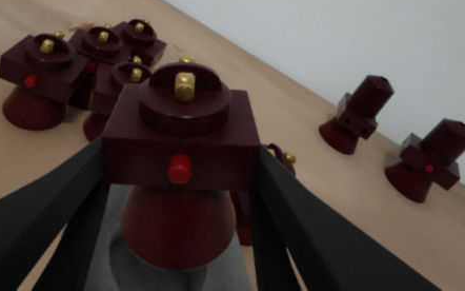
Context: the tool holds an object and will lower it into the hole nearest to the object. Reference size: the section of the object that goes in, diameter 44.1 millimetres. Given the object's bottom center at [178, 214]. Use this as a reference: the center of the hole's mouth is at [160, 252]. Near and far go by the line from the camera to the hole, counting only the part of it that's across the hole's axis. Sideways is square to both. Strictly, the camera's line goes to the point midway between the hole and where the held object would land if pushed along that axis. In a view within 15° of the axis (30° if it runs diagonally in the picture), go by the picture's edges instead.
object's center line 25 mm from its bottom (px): [181, 162]
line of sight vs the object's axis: 42°
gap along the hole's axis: 34 mm
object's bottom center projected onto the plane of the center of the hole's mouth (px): [150, 262]
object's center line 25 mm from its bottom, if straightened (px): [203, 171]

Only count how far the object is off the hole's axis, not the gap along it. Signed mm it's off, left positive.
1 mm

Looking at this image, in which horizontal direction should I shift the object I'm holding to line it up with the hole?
To the right.

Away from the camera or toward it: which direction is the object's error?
Toward the camera.

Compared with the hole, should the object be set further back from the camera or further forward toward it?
Further back

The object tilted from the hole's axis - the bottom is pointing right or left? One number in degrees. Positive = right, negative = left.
20

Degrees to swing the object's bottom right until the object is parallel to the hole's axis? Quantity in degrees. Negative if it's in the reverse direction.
-20
